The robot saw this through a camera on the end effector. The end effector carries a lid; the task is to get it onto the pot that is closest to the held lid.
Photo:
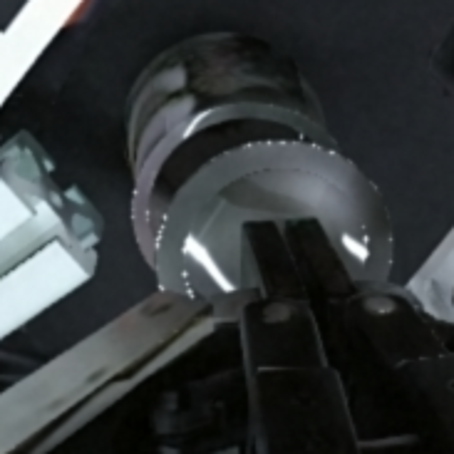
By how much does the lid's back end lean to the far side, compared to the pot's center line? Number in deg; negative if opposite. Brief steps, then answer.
Leading end at (275, 255)
10 mm back along its center line: (281, 272)
If it were straight, that would be at (281, 276)
The difference has a component of 3.1 px to the near side
At about 4.0 px/mm, that's 3.1 / 4.0 = 0.8 mm
Its back end leans asin(0.8 / 10) = 5° that way, so its leading end points to the far side
So: -5
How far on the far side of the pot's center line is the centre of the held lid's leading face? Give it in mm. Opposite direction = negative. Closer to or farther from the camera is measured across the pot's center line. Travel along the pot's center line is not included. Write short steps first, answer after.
Leading end at (275, 255), pot at (245, 212)
Gap along the axis ≈ 13.2 mm
Pushed straight on, it lands at (268, 231)
Its miss has a component of 23.8 px to the far side
Scale that way ≈ 3.73 px/mm
Offset = 23.8 / 3.73 = 6.4 mm
So: 6.4
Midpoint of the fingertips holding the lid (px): (279, 261)
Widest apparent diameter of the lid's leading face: 239 px
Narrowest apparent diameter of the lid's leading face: 218 px
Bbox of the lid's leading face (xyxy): [155, 138, 391, 360]
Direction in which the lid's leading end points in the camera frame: [0.08, -0.34, 0.94]
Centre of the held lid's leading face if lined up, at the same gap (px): (251, 236)
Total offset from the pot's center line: 7.6 mm
